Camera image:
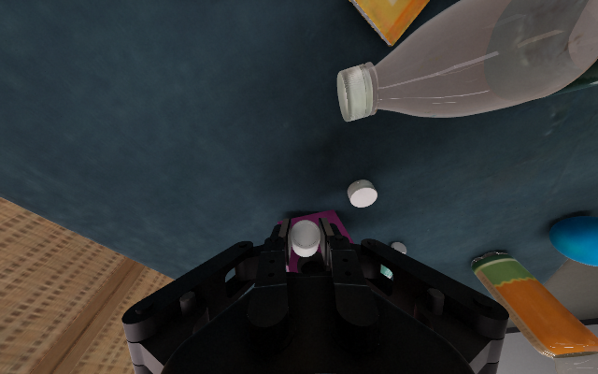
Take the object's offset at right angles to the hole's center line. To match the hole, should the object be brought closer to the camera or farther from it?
Closer
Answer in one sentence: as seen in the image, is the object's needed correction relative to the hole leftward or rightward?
Its needed correction is rightward.
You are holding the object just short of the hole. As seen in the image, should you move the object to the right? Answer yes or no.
Yes
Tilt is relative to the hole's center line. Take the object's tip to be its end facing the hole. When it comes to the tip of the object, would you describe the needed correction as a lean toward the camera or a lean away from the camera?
Toward
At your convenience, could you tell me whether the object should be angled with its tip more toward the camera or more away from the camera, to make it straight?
Toward
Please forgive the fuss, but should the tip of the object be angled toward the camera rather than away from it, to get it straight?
Yes
